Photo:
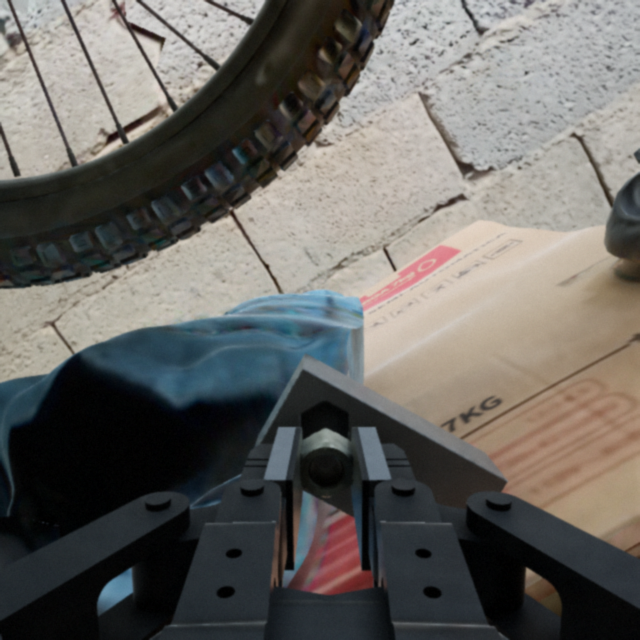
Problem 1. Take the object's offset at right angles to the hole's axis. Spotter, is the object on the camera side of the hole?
Yes
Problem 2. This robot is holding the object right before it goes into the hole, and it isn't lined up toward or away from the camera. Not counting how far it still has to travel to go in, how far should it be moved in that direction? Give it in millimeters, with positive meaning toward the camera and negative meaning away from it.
-1.9 mm
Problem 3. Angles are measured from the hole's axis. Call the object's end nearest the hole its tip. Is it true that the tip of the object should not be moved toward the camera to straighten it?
Yes
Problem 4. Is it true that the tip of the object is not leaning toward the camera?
No
